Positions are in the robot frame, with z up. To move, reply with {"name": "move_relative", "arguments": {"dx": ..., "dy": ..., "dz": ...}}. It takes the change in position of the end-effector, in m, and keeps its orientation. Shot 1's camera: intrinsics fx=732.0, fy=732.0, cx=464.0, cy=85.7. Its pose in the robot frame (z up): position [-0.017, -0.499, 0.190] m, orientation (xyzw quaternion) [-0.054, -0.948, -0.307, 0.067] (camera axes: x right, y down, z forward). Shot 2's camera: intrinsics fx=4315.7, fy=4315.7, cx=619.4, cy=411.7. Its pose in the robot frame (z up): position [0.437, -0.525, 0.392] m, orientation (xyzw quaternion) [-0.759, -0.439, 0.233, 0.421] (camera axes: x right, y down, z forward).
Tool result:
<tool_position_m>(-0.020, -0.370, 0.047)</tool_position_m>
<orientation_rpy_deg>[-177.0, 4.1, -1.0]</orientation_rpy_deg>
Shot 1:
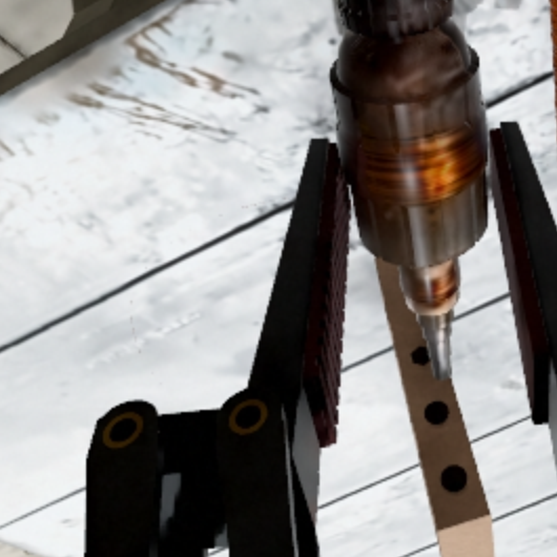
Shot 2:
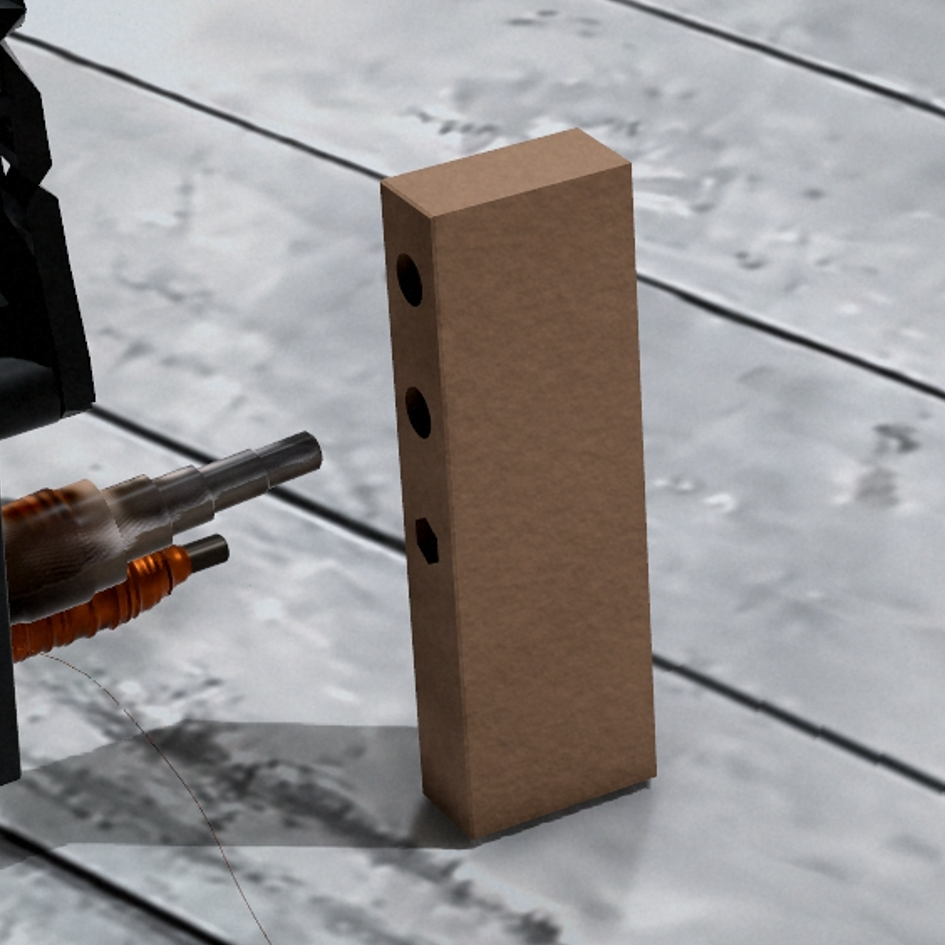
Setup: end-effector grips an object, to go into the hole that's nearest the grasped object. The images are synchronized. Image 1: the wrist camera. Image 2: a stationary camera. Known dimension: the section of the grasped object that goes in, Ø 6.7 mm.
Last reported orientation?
[-177.0, 4.1, -1.0]
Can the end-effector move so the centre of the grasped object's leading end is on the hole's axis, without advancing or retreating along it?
{"name": "move_relative", "arguments": {"dx": 0.003, "dy": 0.000, "dz": 0.003}}
